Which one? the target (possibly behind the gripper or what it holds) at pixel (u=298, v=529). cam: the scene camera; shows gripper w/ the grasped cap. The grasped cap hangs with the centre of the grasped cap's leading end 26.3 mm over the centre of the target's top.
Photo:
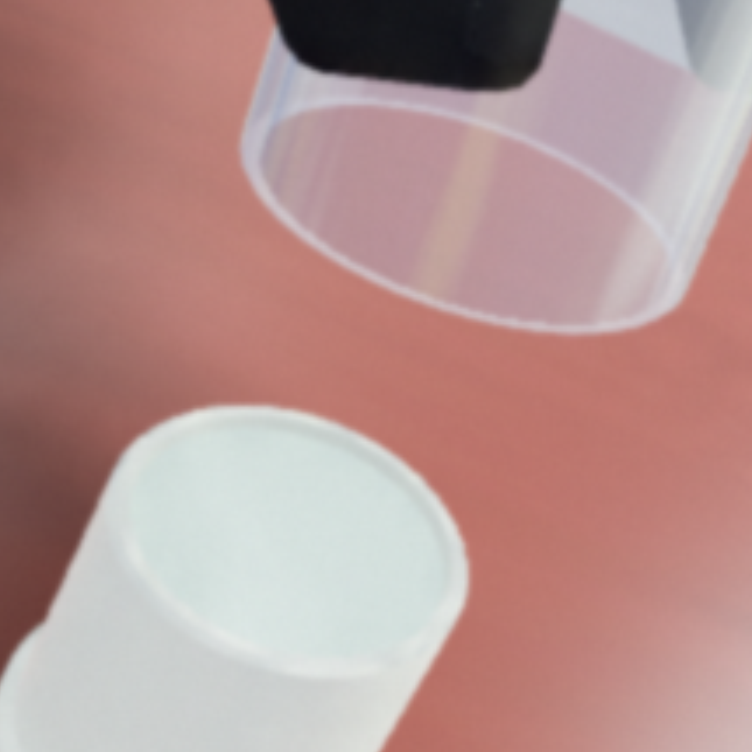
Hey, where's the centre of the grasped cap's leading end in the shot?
(473, 207)

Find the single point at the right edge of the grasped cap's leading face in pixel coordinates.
(686, 287)

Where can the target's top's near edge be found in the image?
(233, 653)

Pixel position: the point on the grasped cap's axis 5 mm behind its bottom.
(502, 129)

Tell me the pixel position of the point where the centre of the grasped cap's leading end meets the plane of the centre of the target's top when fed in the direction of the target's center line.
(304, 532)

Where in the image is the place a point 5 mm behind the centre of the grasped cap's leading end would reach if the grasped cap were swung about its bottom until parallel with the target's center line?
(510, 137)

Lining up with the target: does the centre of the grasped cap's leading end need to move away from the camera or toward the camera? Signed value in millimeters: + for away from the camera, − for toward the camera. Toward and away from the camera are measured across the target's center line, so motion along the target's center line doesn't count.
0.1

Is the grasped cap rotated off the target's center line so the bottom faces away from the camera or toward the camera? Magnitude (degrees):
6 deg toward

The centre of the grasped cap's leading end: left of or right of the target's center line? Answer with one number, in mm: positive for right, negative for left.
0.4

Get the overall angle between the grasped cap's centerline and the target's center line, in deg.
9
